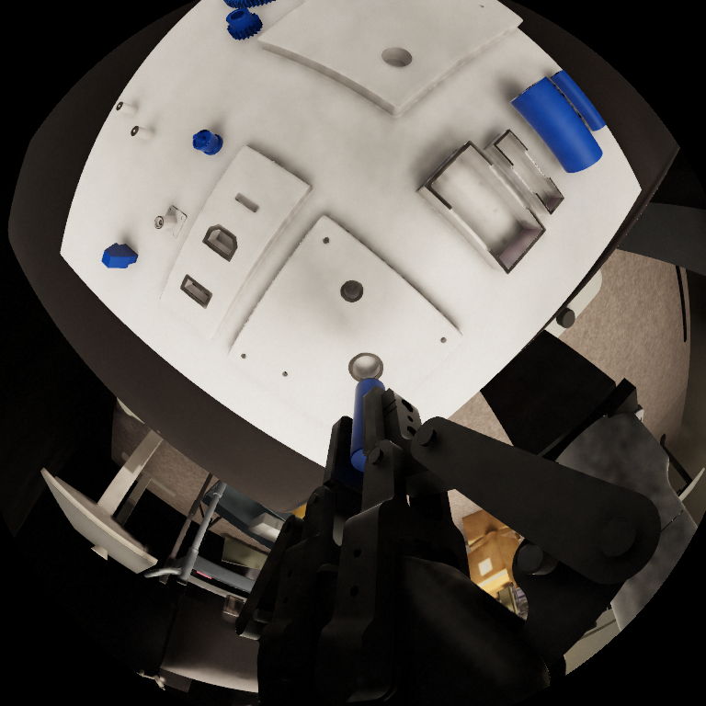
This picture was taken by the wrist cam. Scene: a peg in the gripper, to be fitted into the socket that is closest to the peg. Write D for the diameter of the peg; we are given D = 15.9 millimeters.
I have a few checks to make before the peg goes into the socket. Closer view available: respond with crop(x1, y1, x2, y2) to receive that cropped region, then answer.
crop(320, 340, 420, 440)
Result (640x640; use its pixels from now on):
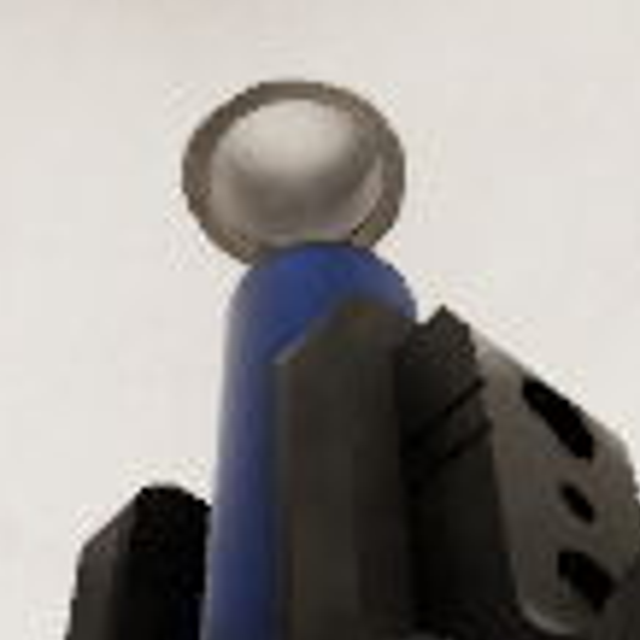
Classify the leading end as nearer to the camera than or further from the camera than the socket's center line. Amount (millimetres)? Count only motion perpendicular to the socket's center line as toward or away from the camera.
2.3 mm nearer
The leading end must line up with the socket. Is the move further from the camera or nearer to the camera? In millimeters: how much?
2.3 mm further
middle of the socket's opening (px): (296, 179)
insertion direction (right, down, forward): [0.03, -0.43, 0.90]
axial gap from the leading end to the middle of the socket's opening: 28.3 mm
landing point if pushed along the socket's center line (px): (313, 158)
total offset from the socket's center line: 2.9 mm
